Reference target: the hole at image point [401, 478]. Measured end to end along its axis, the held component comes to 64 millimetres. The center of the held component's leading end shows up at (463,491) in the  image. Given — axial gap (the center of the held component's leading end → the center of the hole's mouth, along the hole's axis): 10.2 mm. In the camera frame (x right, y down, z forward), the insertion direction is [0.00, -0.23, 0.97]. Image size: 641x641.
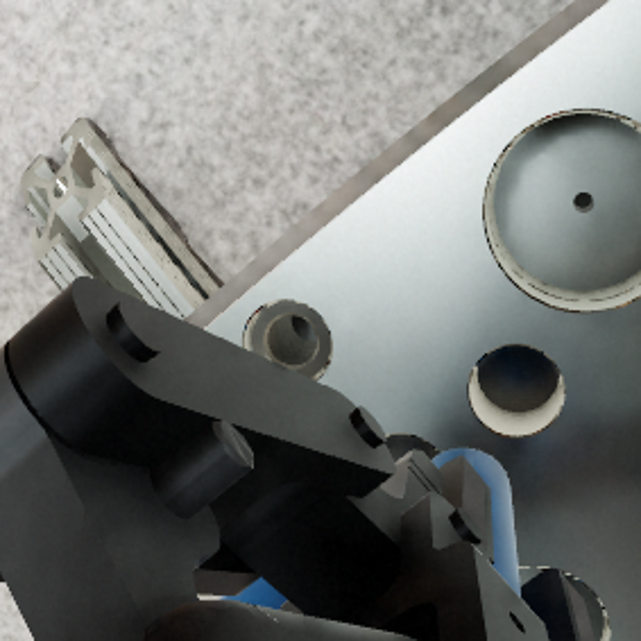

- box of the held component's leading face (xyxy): [417, 446, 510, 534]
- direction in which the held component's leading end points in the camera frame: [-0.06, -0.22, 0.97]
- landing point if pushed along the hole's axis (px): (467,474)
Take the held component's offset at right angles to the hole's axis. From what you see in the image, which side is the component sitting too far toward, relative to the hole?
The right
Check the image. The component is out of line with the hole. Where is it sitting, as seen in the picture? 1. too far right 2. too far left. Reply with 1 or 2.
1
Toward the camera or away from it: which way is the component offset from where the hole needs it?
Toward
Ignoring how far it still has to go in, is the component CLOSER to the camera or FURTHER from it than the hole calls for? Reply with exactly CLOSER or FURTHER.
CLOSER
